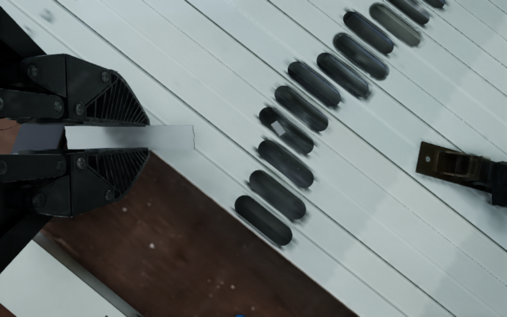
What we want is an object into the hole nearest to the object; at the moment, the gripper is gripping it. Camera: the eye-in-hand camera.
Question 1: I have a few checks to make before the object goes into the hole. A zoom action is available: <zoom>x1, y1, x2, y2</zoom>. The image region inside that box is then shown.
<zoom>20, 60, 170, 210</zoom>
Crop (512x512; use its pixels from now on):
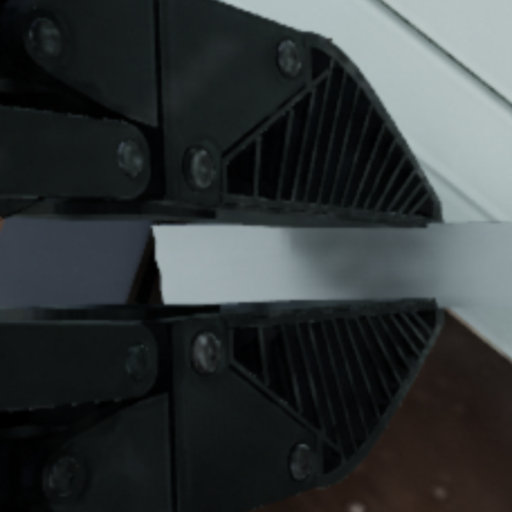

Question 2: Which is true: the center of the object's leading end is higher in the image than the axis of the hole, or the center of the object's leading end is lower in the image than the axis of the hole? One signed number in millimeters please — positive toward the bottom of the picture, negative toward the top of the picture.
1.3

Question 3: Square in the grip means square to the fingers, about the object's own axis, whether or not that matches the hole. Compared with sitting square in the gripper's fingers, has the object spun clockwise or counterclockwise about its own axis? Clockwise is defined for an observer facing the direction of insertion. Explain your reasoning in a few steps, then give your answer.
Across its leading end, its midline runs from (152, 224) to (165, 306)
Square in the fingers, that would run from (157, 224) to (160, 307)
So it's rolled about 11° counterclockwise
Answer: counterclockwise

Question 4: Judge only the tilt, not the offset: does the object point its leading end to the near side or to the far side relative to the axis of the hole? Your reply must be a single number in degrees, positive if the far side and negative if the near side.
10

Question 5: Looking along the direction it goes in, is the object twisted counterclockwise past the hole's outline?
Yes.

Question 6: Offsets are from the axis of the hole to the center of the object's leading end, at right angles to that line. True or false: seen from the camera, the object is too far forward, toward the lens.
True
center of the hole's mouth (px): (156, 257)
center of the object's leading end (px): (158, 266)
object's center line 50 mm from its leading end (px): (442, 265)
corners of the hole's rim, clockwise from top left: (165, 208), (176, 214), (146, 306), (134, 301)
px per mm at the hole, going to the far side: 2.8
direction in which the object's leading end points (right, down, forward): [-0.99, 0.00, 0.10]
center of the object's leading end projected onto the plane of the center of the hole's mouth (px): (127, 258)
